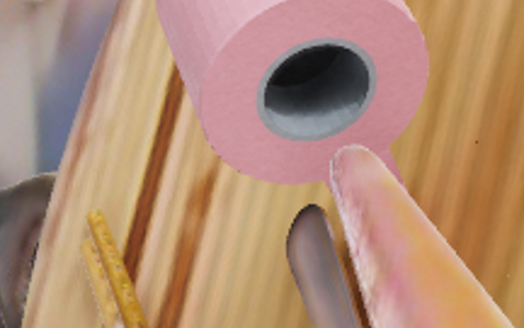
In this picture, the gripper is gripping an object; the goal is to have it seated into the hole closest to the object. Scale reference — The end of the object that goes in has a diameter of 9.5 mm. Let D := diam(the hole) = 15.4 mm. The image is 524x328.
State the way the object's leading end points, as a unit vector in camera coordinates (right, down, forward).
[-0.35, -0.62, 0.70]
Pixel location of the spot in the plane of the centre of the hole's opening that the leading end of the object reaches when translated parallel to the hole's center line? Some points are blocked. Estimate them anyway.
(313, 89)
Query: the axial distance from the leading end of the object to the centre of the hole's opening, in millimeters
15 mm
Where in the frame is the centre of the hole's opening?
(317, 90)
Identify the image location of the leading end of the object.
(346, 154)
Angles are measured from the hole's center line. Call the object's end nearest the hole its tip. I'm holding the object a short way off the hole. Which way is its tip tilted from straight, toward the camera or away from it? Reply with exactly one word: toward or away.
toward
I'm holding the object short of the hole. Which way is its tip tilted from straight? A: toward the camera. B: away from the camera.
A
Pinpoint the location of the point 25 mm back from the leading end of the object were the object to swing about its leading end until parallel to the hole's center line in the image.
(409, 279)
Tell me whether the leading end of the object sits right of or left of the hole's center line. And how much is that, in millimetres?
0 mm
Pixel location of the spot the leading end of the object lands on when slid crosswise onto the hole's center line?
(350, 155)
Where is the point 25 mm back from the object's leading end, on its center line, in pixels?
(414, 288)
